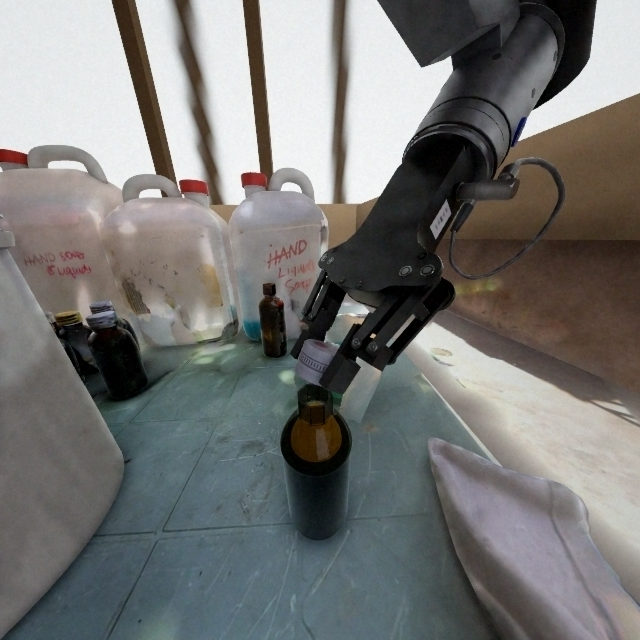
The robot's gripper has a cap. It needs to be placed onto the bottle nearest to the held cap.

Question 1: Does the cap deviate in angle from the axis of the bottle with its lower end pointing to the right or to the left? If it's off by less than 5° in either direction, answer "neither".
left

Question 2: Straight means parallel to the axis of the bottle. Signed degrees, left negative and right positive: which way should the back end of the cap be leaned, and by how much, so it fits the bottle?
-22°

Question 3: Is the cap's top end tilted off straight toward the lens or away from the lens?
Away from the lens, 14 degrees.

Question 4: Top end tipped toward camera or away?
away

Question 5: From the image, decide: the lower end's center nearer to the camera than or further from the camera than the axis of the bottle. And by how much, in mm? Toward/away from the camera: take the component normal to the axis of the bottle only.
further, 0.8 mm
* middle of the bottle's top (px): (315, 394)
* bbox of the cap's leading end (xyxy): [294, 364, 338, 387]
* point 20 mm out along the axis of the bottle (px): (314, 367)
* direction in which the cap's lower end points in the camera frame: [-0.34, 0.93, 0.11]
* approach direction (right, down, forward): [0.02, 0.93, 0.37]
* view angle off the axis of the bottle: 49°
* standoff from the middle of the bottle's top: 14.2 mm
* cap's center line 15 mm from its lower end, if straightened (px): (316, 353)
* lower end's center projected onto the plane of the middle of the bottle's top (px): (317, 393)
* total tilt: 26°
